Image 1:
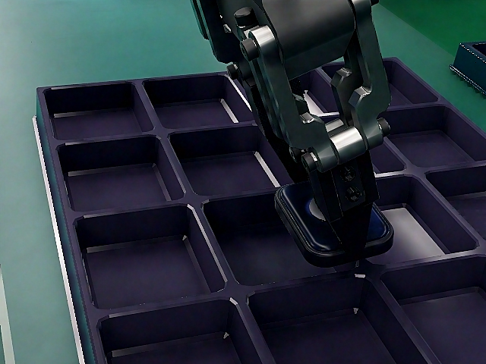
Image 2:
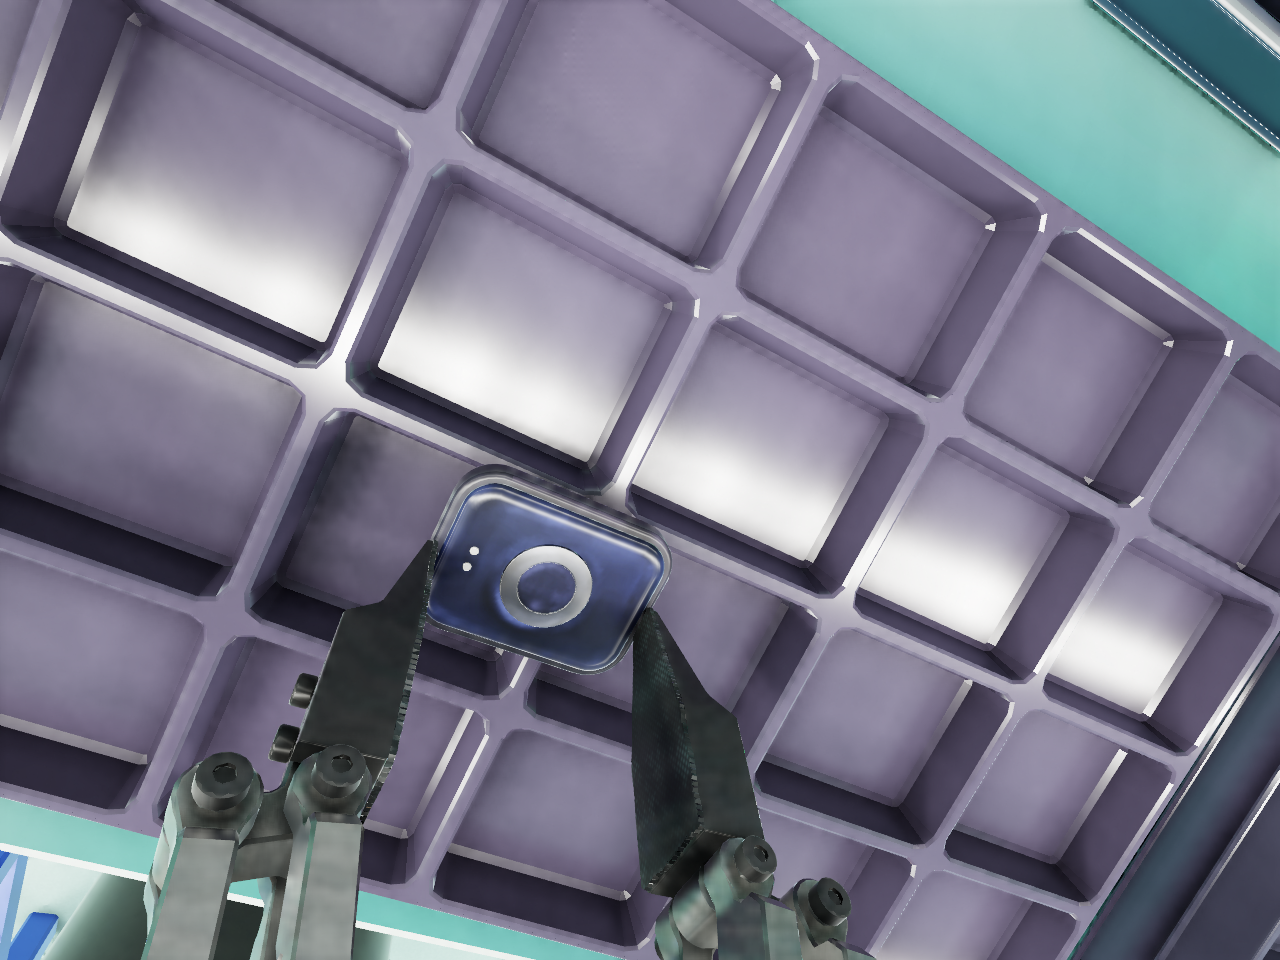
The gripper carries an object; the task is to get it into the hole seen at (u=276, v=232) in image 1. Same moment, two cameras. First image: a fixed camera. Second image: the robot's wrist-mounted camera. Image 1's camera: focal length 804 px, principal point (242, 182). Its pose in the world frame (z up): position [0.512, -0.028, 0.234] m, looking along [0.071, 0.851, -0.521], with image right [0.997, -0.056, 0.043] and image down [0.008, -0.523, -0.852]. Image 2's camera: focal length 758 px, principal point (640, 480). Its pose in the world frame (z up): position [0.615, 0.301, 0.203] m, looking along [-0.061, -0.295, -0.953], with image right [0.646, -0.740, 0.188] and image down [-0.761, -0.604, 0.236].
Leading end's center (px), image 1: (332, 225)
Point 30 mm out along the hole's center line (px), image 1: (280, 176)
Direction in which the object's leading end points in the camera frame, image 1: [0.05, 0.81, 0.59]
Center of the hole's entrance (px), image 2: (422, 563)
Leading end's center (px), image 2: (543, 565)
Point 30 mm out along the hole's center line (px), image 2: (410, 613)
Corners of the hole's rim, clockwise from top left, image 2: (330, 399), (597, 516), (502, 705), (237, 613)
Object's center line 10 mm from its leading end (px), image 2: (546, 586)
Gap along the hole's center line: 0.017 m
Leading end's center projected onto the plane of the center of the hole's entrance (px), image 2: (538, 542)
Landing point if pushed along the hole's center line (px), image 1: (328, 257)
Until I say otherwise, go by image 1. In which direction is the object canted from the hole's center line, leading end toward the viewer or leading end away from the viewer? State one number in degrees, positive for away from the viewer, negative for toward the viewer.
5
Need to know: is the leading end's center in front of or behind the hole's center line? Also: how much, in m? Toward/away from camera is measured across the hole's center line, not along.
0.015 m in front
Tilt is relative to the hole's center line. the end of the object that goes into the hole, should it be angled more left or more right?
left
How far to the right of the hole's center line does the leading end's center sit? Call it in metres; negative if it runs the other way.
0.024
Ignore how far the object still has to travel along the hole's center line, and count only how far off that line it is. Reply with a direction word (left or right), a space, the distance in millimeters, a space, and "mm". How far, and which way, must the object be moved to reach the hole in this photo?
left 24 mm
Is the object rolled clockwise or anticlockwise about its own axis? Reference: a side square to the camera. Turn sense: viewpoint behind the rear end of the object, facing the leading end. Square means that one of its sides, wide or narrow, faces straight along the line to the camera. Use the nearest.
Anticlockwise
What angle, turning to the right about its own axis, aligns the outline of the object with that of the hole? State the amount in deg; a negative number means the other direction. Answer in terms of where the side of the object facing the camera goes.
-1
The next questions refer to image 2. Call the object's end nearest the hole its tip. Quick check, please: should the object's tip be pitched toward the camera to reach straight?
No
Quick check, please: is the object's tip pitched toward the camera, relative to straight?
Yes
